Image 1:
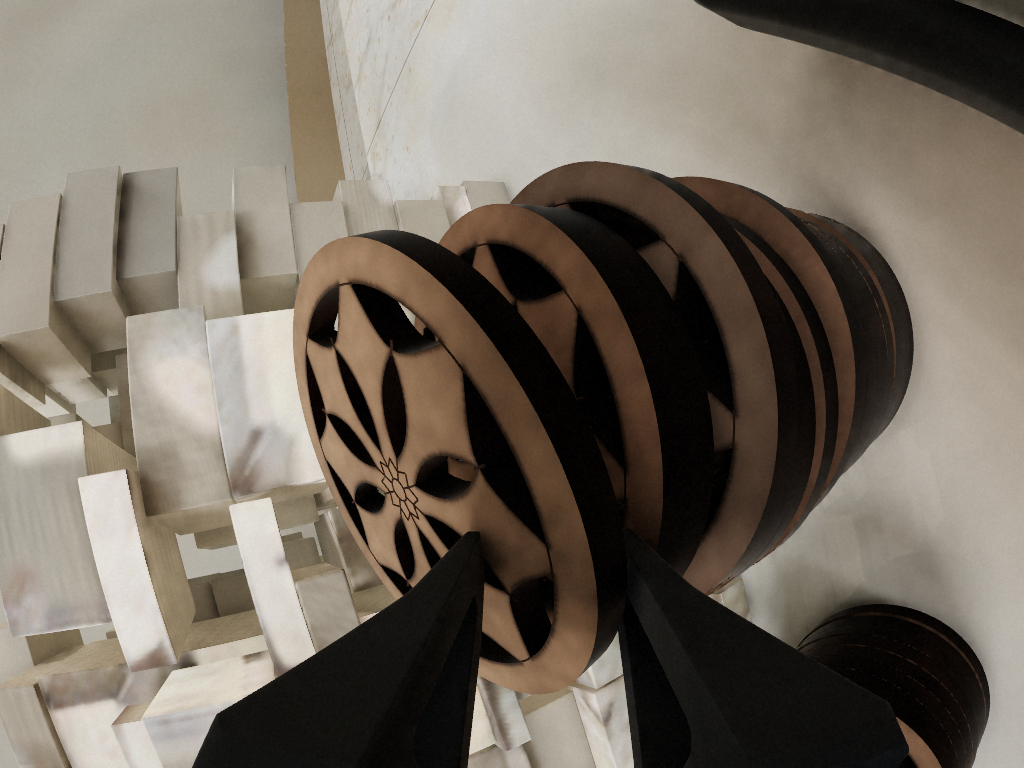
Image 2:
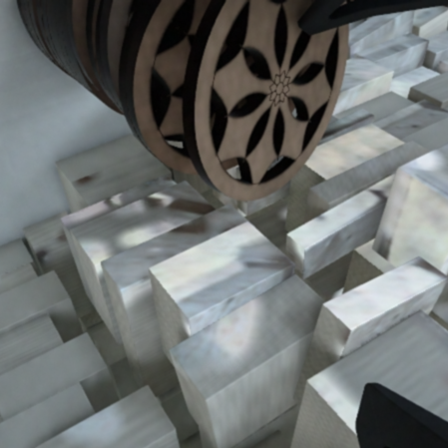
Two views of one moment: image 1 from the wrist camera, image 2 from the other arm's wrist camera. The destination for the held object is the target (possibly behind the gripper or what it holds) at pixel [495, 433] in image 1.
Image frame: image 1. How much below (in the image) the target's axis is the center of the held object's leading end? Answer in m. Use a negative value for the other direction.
0.007
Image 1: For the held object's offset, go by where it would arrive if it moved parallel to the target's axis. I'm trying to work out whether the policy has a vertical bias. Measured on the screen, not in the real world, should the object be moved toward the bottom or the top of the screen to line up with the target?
Top
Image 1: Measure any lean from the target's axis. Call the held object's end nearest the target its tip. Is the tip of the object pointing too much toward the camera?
No
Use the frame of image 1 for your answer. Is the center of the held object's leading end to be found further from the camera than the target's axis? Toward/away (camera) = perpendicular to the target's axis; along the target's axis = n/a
No
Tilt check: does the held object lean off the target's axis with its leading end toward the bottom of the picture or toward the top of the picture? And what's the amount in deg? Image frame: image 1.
11.9 degrees up
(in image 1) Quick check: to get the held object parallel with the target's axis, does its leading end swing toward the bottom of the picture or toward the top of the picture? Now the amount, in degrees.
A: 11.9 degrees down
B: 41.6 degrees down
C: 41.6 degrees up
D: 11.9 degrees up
A
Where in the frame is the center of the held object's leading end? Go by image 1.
[427, 475]
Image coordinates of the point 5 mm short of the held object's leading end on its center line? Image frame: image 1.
[412, 482]
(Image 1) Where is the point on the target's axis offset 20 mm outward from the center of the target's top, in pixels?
[435, 446]
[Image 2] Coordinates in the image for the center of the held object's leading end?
[266, 85]
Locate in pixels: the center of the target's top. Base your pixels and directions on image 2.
[232, 75]
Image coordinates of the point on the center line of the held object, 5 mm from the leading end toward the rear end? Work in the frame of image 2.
[273, 87]
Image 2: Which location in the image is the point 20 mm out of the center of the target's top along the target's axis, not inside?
[251, 87]
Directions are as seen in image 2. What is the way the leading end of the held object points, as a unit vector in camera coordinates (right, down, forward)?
[-0.68, -0.44, 0.59]
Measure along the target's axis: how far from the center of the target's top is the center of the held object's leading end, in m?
0.025 m
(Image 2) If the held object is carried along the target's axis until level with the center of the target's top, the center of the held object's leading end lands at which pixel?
[242, 70]
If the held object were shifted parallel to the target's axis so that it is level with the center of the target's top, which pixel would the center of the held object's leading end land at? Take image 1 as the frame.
[503, 456]
